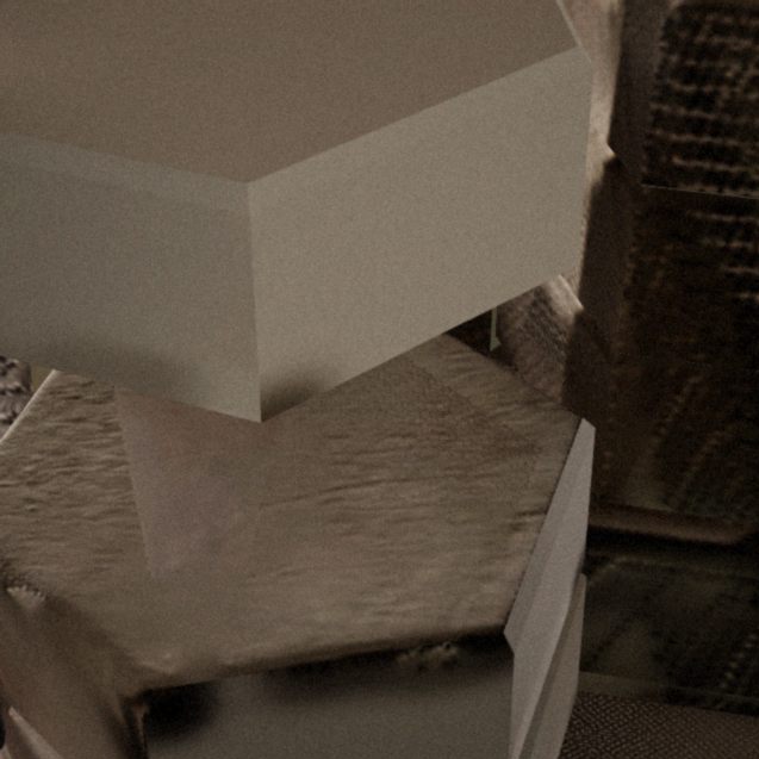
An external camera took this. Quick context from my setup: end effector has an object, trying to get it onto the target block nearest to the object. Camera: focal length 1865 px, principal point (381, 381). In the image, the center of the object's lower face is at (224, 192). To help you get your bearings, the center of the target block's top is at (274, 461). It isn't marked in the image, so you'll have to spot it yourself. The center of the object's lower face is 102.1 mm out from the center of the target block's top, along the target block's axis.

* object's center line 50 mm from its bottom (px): (215, 49)
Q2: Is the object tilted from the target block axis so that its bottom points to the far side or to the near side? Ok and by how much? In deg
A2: far side, 1°
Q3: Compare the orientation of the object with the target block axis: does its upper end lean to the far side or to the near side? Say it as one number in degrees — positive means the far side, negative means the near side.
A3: -1
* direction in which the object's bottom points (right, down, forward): [0.00, 0.78, 0.63]
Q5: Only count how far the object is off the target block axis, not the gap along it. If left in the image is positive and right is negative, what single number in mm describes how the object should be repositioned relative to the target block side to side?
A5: -11 mm
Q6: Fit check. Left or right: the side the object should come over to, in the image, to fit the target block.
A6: Right
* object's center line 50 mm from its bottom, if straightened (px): (214, 48)
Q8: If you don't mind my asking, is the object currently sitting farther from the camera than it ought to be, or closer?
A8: farther
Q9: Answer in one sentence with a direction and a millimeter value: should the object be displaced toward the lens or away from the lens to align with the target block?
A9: It should be displaced 10 mm toward the lens.
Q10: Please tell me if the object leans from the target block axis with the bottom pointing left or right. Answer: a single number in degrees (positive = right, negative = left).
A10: 0
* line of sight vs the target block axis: 50°
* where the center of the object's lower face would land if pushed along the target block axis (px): (241, 445)
